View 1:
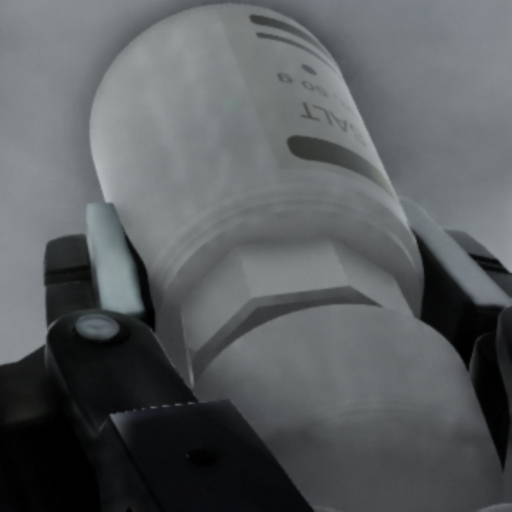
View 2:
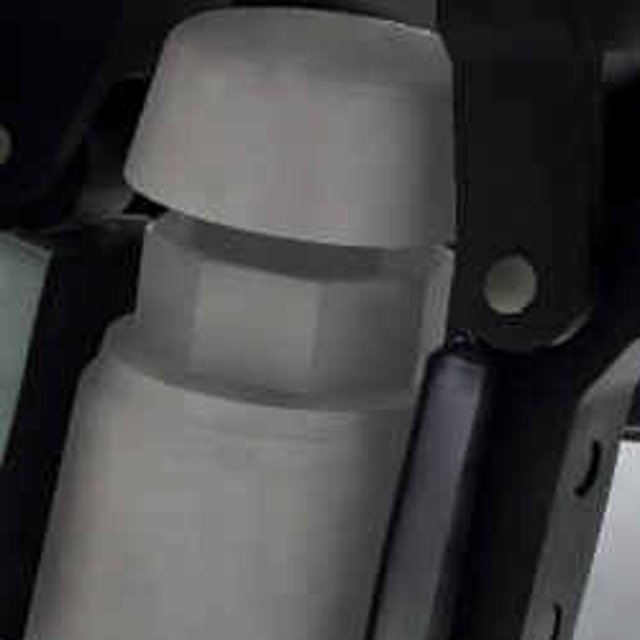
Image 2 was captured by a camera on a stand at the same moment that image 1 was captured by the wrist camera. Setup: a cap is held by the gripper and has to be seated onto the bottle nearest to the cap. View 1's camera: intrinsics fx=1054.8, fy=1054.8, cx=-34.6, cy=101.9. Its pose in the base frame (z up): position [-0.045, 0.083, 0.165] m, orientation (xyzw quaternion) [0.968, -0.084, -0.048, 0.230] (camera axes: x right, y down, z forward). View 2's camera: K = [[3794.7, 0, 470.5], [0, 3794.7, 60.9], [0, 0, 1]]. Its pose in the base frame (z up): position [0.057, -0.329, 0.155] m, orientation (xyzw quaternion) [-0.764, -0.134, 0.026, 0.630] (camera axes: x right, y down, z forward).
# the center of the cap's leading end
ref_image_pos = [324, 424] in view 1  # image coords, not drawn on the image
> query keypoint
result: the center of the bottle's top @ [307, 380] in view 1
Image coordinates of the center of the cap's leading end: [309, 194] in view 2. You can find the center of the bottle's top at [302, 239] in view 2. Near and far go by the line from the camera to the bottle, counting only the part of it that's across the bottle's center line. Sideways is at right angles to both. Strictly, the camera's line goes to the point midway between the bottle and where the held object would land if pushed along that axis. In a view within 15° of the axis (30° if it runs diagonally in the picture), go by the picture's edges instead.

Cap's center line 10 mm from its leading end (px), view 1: [350, 490]
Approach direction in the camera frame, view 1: [0.05, -0.45, 0.89]
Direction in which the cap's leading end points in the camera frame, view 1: [0.03, -0.44, 0.90]
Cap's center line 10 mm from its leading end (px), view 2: [326, 86]
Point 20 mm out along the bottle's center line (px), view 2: [329, 24]
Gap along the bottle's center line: 4.9 mm
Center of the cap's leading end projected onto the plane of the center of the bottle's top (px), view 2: [302, 246]
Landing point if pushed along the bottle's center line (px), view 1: [314, 394]
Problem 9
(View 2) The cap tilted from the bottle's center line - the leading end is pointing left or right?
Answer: Left
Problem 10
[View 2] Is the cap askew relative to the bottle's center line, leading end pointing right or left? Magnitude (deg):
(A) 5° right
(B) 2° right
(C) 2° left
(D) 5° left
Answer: C
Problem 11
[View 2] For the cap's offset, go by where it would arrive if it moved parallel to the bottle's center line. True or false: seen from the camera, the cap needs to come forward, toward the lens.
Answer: False
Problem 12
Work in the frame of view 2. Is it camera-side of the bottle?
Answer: Yes.
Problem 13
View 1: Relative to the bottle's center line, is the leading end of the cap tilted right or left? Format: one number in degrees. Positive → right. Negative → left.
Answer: -2
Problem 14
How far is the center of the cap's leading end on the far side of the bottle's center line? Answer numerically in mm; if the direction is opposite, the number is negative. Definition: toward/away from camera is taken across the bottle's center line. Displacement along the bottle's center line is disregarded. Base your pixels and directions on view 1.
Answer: 2.4
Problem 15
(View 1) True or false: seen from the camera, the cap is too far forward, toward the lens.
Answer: False
